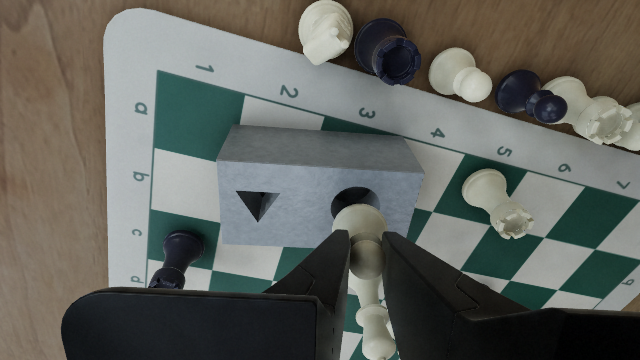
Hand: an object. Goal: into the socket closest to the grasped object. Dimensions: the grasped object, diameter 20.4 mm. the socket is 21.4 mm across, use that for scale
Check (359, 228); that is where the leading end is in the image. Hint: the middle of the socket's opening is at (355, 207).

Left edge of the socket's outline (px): (331, 212)
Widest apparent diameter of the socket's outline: 50 px
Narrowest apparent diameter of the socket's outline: 40 px
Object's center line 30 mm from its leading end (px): (367, 264)
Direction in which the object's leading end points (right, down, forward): [0.03, -0.21, 0.98]
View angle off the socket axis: 36 degrees
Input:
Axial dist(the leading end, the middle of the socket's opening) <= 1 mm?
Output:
No
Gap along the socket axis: 18.7 mm
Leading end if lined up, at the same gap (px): (361, 236)
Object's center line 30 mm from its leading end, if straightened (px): (373, 292)
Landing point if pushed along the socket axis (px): (353, 201)
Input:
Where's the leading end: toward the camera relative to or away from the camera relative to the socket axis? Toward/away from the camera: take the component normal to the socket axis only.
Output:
Toward
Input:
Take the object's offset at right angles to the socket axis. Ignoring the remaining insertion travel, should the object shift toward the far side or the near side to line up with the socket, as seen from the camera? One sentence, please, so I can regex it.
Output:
It should shift toward the far side.
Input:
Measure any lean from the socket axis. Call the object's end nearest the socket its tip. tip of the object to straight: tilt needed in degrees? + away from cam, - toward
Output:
-19°
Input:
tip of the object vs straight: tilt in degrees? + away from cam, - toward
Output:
+19°
